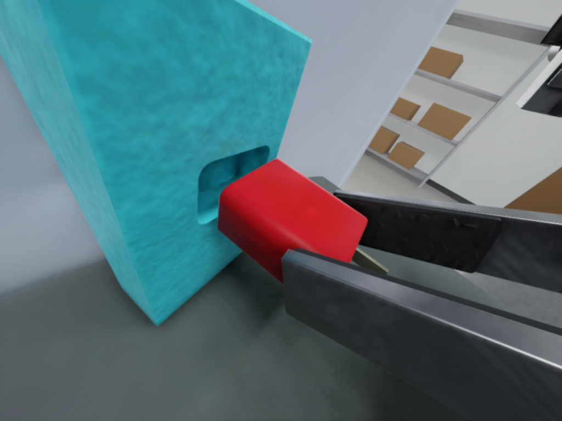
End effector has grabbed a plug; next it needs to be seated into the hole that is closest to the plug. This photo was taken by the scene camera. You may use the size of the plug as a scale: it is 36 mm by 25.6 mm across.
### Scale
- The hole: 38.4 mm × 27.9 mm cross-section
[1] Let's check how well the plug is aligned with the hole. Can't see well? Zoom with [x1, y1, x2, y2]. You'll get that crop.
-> [110, 100, 390, 380]
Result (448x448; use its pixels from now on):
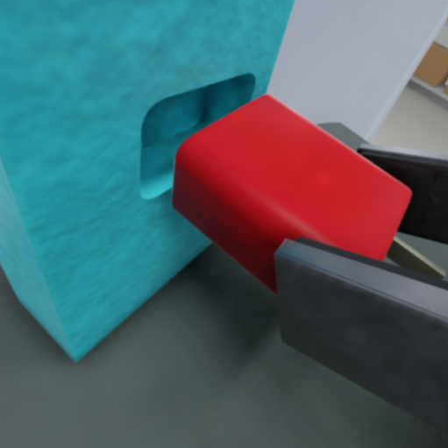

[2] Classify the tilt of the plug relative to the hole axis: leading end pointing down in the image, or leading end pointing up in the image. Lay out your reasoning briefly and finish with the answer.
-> Leading end at (221, 147)
30 mm back along its center line: (311, 215)
If it were straight, that would be at (314, 211)
The difference has a component of 5.1 px down in the image
At about 4.08 px/mm, that's 5.1 / 4.08 = 1.2 mm
Its tail end leans asin(1.2 / 30) = 2° that way, so its leading end points up in the image
=> up

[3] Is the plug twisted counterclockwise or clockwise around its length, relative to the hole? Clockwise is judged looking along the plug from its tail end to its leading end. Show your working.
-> Across its leading end, its midline runs from (169, 181) to (259, 121)
Matched to the hole, that would run from (169, 175) to (257, 126)
So it's rolled about 7° counterclockwise
=> counterclockwise

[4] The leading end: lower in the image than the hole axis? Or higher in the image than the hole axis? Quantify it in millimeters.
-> 0.4 mm lower

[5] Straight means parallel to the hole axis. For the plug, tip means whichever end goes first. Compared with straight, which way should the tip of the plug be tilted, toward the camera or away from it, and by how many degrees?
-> Away from the camera, 3°

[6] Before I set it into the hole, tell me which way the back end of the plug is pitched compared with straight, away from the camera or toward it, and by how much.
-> Away from the camera by 3°

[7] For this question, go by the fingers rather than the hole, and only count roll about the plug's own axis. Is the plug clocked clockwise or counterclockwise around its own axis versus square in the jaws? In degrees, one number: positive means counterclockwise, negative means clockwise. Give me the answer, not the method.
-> 7

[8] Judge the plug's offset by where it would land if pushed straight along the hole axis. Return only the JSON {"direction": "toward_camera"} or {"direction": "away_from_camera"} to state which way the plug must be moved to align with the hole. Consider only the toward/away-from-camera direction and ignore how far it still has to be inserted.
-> {"direction": "toward_camera"}

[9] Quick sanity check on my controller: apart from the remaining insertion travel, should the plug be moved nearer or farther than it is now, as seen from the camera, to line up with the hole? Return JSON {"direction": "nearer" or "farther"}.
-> {"direction": "nearer"}

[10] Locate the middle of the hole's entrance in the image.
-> (203, 133)

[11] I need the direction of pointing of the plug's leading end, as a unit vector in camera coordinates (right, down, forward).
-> [-0.79, -0.59, 0.20]

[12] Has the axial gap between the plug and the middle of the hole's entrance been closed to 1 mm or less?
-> no

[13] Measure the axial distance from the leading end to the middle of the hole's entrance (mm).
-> 4.1

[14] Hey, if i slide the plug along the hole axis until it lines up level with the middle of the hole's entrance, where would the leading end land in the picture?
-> (209, 139)
